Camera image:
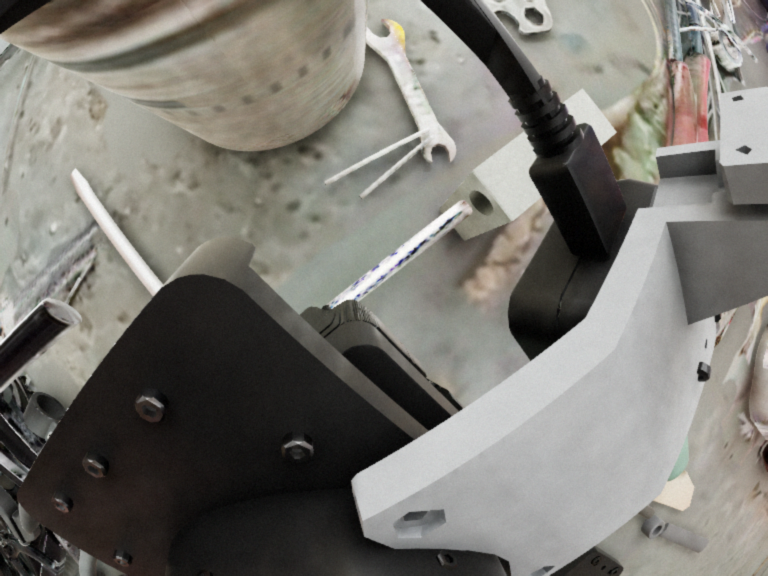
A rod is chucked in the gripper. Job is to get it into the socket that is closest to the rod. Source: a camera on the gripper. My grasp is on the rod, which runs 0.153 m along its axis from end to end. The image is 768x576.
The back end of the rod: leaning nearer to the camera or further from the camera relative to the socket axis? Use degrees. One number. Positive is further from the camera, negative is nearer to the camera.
6
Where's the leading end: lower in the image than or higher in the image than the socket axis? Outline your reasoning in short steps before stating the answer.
Leading end at [467, 206], socket at [481, 203]
Gap along the axis ≈ 4.7 mm
Pushed straight in, it lands at [476, 198]
Its miss has a component of 6.3 px toward the top of the picture
Scale that way ≈ 2.76 px/mm
Offset = 6.3 / 2.76 = 2.3 mm
=> Higher
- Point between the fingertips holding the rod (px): [308, 325]
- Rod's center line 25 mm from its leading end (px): [412, 248]
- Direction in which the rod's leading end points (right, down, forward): [0.79, -0.61, -0.12]
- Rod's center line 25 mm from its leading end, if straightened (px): [413, 248]
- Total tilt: 6 degrees
